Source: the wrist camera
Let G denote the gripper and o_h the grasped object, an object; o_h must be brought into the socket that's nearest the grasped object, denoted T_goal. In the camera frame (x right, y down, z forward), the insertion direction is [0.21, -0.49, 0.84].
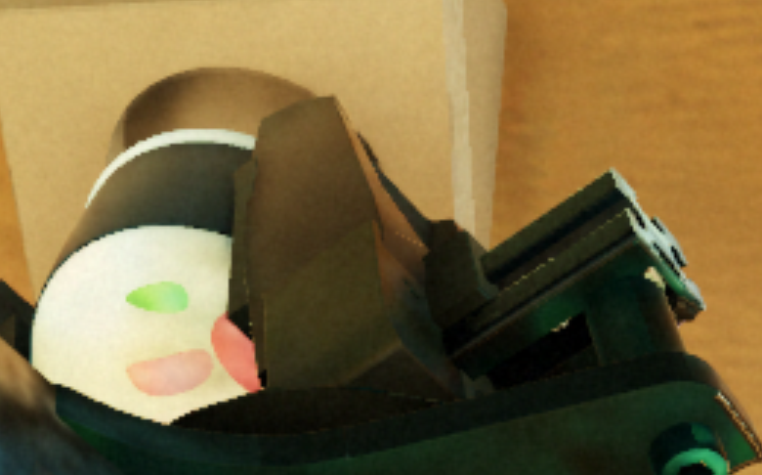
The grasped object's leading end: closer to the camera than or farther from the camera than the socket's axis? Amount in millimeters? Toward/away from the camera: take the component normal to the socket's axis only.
farther, 0.2 mm

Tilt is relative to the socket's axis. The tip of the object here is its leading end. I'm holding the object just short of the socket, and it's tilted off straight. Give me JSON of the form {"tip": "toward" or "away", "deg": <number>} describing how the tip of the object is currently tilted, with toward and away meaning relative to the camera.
{"tip": "away", "deg": 5}

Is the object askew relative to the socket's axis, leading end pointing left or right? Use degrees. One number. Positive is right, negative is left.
-1
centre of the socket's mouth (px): (244, 197)
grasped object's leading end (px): (224, 258)
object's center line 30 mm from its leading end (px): (187, 388)
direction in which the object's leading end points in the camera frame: [0.17, -0.42, 0.89]
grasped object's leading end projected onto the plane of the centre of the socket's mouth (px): (243, 199)
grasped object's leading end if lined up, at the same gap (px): (225, 256)
